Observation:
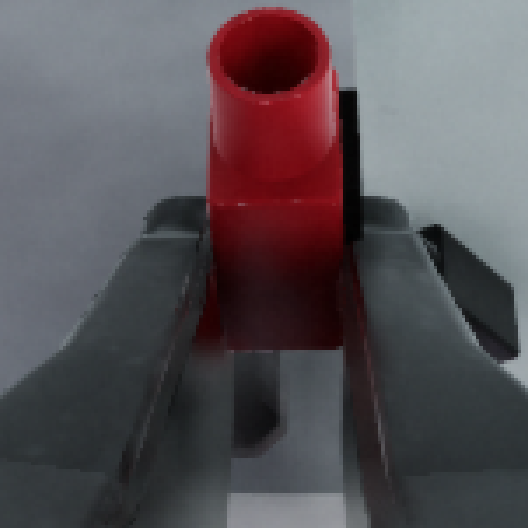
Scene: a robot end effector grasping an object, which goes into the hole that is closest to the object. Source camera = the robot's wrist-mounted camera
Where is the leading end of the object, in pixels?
[292, 282]
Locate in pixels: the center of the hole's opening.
[210, 376]
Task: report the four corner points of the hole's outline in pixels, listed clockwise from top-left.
[147, 309], [280, 309], [278, 447], [136, 446]
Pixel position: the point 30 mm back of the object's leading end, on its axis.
[280, 78]
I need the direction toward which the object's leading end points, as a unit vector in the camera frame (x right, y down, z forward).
[0.03, 0.66, 0.75]
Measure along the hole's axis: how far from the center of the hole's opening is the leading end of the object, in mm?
20 mm
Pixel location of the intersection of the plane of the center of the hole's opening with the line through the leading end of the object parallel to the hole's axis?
[295, 387]
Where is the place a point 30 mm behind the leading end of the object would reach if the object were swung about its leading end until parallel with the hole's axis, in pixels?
[287, 75]
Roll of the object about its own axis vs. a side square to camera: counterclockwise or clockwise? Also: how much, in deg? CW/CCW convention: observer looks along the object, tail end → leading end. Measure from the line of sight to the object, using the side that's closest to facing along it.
Clockwise, 2°
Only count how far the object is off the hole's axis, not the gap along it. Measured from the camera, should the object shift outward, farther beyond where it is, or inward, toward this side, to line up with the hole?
Outward
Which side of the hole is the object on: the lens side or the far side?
the lens side
